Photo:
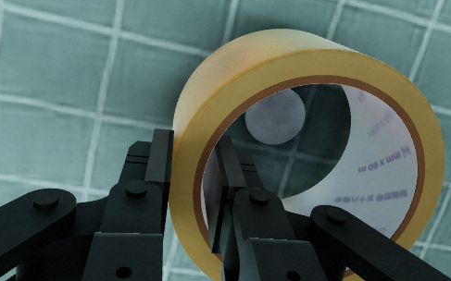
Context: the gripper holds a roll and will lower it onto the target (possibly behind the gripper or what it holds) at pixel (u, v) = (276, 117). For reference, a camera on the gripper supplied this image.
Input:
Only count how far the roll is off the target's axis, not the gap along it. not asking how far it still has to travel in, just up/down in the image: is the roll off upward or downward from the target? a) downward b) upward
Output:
a

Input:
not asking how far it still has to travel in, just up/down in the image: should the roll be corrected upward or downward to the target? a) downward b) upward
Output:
b

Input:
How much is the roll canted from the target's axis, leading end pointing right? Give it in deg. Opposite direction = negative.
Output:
0
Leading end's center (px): (275, 130)
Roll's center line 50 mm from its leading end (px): (308, 184)
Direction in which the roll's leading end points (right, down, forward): [-0.12, -0.29, 0.95]
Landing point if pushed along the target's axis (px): (275, 130)
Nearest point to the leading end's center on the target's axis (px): (277, 118)
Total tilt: 1°
